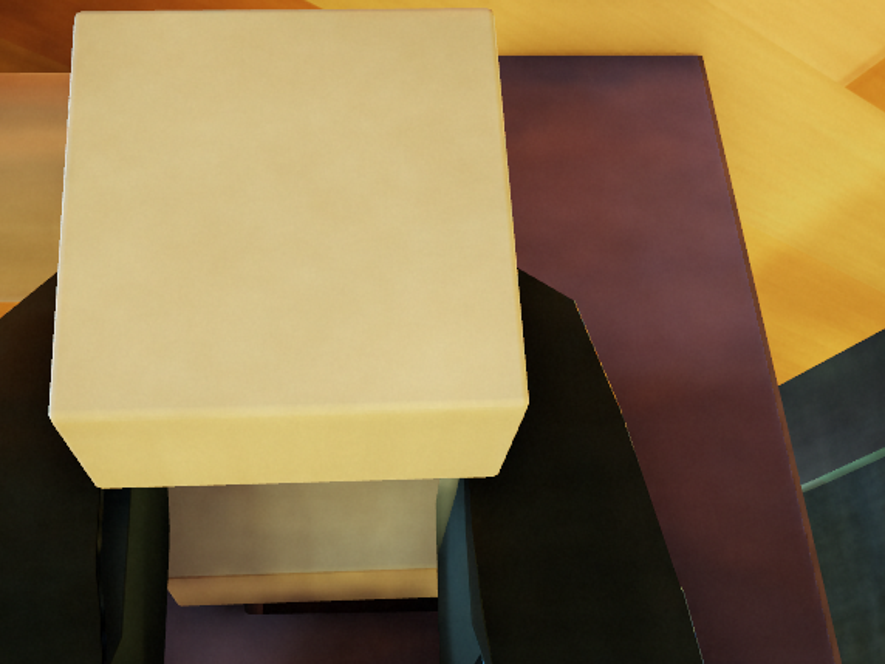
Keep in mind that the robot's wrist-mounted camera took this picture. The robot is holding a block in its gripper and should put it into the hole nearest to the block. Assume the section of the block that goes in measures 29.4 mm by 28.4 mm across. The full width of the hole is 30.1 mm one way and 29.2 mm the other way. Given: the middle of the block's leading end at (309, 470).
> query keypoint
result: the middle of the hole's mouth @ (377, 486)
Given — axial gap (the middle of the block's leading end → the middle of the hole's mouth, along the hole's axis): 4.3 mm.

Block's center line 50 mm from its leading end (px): (294, 273)
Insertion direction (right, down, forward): [-0.02, 0.52, 0.85]
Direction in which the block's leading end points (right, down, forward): [-0.04, 0.36, 0.93]
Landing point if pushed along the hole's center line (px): (311, 487)
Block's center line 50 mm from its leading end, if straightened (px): (284, 169)
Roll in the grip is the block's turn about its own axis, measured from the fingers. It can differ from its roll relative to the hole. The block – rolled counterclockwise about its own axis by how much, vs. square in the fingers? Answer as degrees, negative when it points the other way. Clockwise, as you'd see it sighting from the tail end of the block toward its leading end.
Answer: 1
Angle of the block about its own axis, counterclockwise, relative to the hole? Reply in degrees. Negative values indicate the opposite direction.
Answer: 1
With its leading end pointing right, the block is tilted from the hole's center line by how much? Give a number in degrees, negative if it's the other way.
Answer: -1
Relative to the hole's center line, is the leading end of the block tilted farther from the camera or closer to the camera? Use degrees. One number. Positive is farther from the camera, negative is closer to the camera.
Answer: 10
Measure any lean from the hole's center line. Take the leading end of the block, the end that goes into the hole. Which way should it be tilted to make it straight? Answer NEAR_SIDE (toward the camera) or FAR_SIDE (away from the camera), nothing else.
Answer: NEAR_SIDE
